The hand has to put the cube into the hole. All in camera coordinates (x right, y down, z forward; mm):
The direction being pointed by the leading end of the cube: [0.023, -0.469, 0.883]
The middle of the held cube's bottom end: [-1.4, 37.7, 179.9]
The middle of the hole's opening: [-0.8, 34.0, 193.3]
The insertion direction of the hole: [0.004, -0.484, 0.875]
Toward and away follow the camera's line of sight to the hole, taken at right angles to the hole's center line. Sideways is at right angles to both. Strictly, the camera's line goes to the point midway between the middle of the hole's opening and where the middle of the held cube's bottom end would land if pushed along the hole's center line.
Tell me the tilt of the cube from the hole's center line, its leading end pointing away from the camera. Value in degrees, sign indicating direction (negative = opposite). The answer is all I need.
1
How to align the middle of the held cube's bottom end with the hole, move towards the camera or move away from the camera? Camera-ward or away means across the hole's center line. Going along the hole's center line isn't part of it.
away
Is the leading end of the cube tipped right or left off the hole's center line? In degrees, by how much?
right, 1 degree
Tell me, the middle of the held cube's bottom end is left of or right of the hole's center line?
left
